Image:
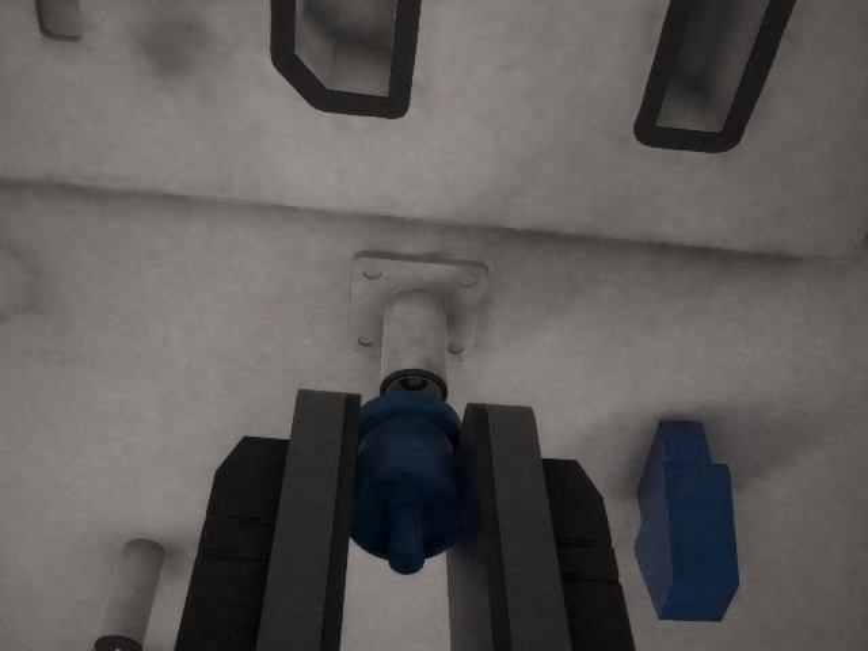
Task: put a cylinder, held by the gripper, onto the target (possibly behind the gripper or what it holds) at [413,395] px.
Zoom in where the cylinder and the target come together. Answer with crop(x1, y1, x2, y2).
crop(160, 251, 560, 651)
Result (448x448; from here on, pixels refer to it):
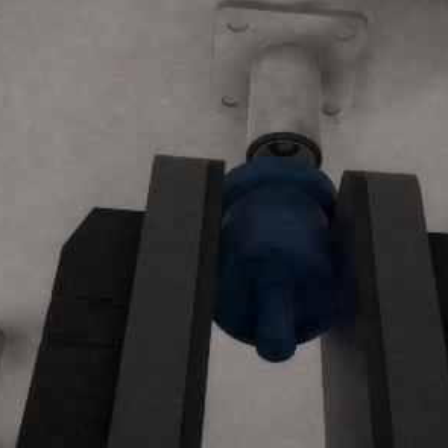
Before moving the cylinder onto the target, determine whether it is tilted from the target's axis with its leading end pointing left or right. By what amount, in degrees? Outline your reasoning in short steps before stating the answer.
Leading end at (274, 207)
20 mm back along its center line: (276, 333)
If it were straight, that would be at (269, 368)
The difference has a component of 6.1 px right
At about 10.64 px/mm, that's 6.1 / 10.64 = 0.6 mm
Its tail end leans asin(0.6 / 20) = 2° that way, so its leading end points left
Final answer: left, 2 degrees
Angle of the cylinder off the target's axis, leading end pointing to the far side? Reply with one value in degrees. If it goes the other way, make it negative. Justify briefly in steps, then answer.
If it were straight, the cylinder would be seen about 50° from end-on
It's seen about 35° from end-on
Its tail end leans 50 - 35 = 15° to the near side, so its leading end points to the far side
Final answer: 15
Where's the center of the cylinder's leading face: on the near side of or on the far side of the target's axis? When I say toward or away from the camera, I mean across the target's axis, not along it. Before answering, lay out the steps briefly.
Leading end at (274, 207), target at (284, 161)
Gap along the axis ≈ 4.2 mm
Pushed straight on, it lands at (274, 178)
Its miss has a component of 17.7 px to the far side
Scale that way ≈ 6.11 px/mm
Offset = 17.7 / 6.11 = 2.9 mm
Final answer: far side
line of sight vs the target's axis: 47 degrees
